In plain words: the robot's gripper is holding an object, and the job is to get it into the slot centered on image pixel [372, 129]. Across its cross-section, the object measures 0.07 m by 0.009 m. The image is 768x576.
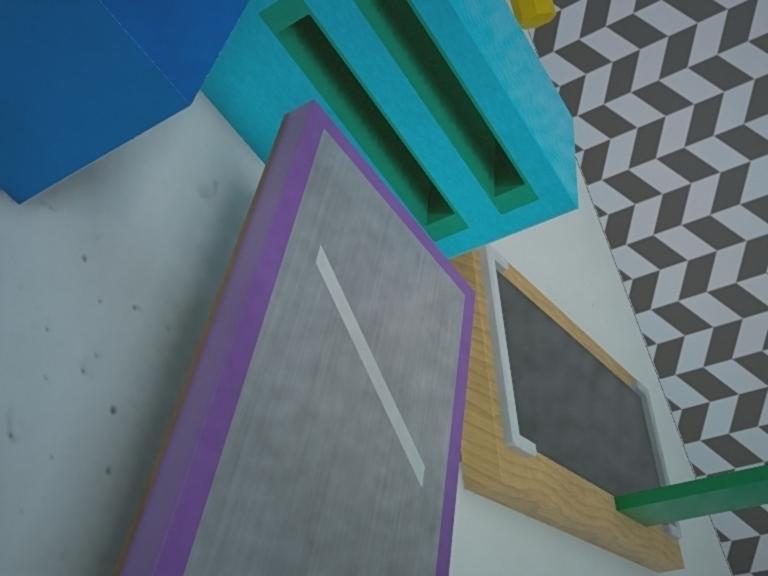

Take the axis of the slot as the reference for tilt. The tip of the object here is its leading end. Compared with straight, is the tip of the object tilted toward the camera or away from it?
The tip is tilted 3.3° toward the camera.

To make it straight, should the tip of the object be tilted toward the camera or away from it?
The tip should be tilted 3.3° away from the camera.

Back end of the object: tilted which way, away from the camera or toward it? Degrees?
Away from the camera, 3.3°

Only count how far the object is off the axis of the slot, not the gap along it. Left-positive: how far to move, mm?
8.2 mm

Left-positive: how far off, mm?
-8.2 mm

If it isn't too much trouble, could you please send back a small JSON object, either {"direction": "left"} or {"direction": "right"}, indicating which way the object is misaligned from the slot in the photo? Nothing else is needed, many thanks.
{"direction": "right"}
